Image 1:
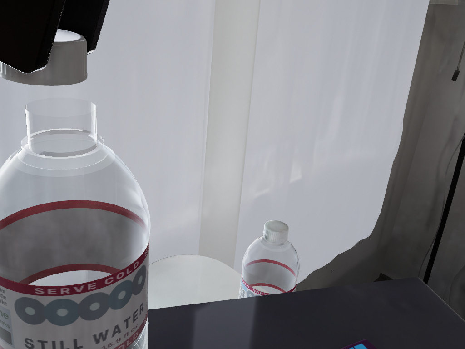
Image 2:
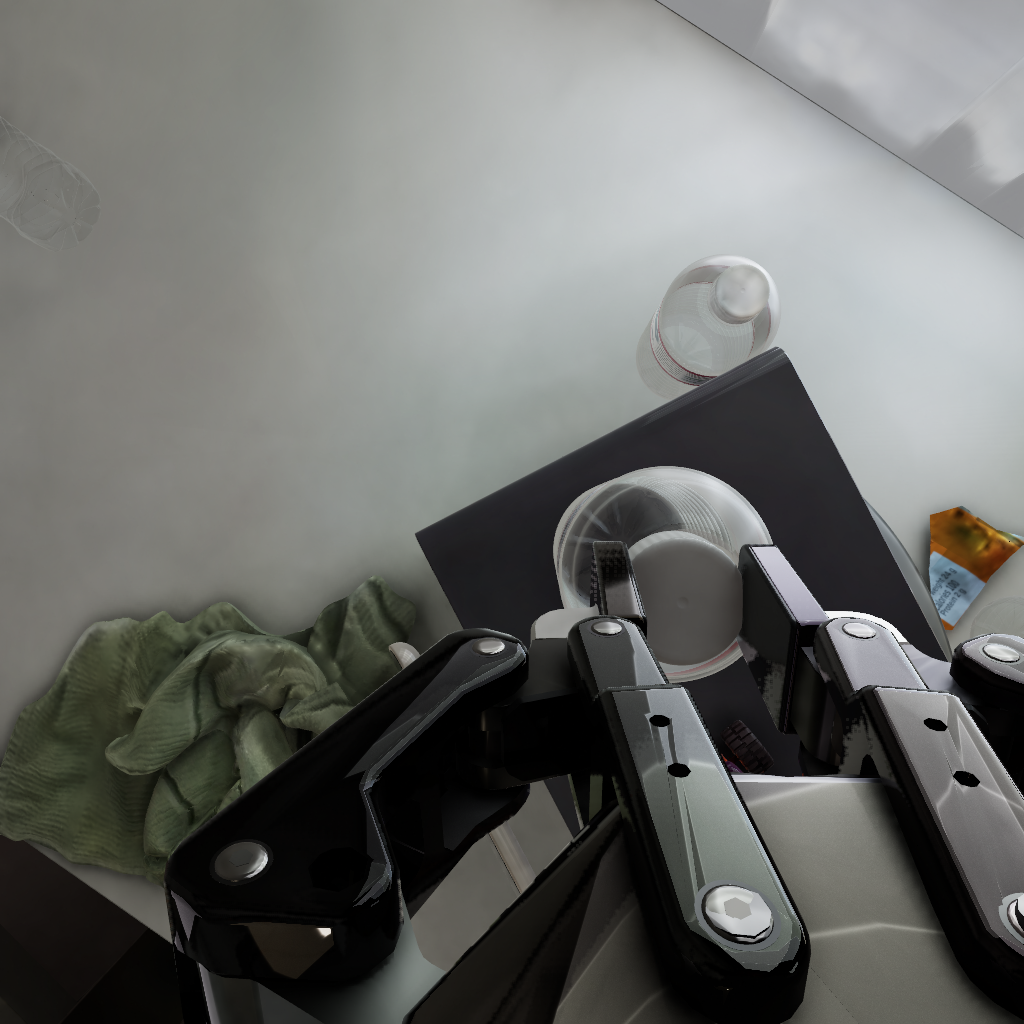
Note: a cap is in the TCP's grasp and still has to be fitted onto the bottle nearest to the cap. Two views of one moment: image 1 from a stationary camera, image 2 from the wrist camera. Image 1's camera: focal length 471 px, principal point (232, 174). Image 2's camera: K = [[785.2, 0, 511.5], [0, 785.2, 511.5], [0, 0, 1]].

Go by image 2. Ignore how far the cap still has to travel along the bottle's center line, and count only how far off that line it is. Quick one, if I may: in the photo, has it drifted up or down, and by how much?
Up, 1.3 mm
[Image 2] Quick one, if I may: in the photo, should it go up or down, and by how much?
Down, 1.3 mm
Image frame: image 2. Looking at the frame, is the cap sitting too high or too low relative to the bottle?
Too high
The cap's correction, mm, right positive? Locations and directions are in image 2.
8.0 mm
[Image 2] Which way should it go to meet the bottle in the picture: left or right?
Right
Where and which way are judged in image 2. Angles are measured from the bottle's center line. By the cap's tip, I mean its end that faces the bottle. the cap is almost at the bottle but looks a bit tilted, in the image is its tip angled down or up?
its tip is angled up.
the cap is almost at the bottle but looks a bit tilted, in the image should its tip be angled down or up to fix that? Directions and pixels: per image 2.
its tip should be angled down.
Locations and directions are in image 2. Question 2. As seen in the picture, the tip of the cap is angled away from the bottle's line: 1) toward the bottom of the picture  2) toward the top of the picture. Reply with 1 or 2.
2
